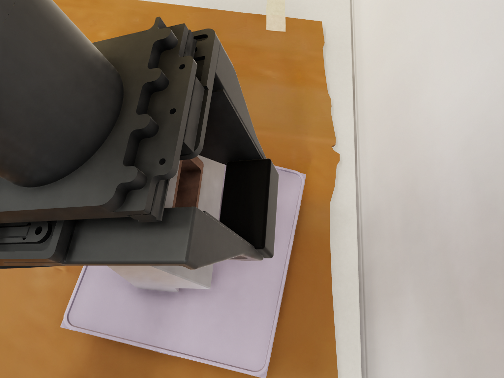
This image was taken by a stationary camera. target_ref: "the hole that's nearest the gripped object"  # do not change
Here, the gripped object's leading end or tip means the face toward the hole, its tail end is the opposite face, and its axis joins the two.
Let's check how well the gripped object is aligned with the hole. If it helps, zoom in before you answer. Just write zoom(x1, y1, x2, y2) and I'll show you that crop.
zoom(130, 100, 310, 280)
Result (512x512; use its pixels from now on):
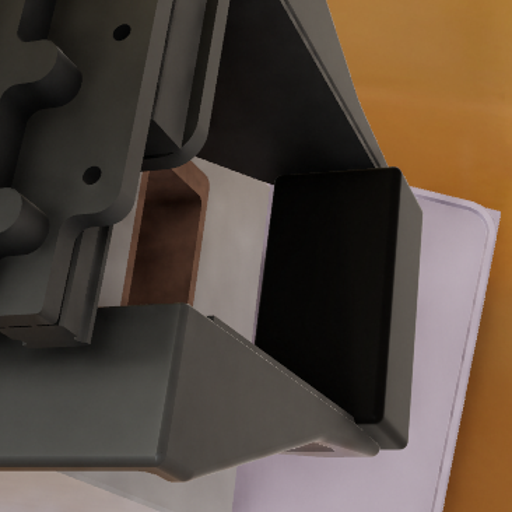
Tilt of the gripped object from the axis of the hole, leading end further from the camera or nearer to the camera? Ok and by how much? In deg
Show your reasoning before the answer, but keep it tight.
Leading end at [276, 310]
20 mm back along its center line: [375, 307]
If it were straight, that would be at [373, 306]
The difference has a component of 1.3 px further from the camera
At about 1.69 px/mm, that's 1.3 / 1.69 = 0.8 mm
Its tail end leans asin(0.8 / 20) = 2° that way, so its leading end points nearer to the camera
So: Nearer, 2 degrees
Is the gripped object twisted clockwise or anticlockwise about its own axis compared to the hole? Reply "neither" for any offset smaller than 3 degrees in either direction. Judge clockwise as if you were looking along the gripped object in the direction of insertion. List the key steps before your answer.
Across its leading end, its midline runs from [261, 437] to [290, 195]
Matched to the hole, that would run from [263, 438] to [288, 193]
So it's rolled about 2° clockwise
So: neither
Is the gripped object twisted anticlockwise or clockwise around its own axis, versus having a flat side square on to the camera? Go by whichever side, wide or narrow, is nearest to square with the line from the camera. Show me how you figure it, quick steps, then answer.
Across its leading end, its midline runs from [261, 437] to [290, 195]
Square to the camera, that would run from [280, 441] to [272, 181]
So it's rolled about 22° clockwise
So: Clockwise
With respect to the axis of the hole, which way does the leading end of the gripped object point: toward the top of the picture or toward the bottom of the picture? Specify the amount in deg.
Up, 1 degree
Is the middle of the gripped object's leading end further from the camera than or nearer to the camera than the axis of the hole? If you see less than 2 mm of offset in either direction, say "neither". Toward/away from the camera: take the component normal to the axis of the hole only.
Further
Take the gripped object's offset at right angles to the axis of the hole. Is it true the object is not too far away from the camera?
No
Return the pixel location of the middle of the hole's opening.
[160, 295]
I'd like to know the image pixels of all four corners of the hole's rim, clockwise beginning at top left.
[152, 151], [202, 198], [168, 440], [110, 411]
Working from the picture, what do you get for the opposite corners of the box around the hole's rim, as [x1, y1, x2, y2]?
[110, 151, 202, 440]
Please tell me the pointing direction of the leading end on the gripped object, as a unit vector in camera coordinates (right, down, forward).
[-0.95, 0.05, 0.31]
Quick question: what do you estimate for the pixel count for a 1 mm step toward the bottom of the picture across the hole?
5.1
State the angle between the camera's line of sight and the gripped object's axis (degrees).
69 degrees
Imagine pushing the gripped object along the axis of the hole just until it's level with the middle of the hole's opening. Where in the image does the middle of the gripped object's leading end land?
[172, 315]
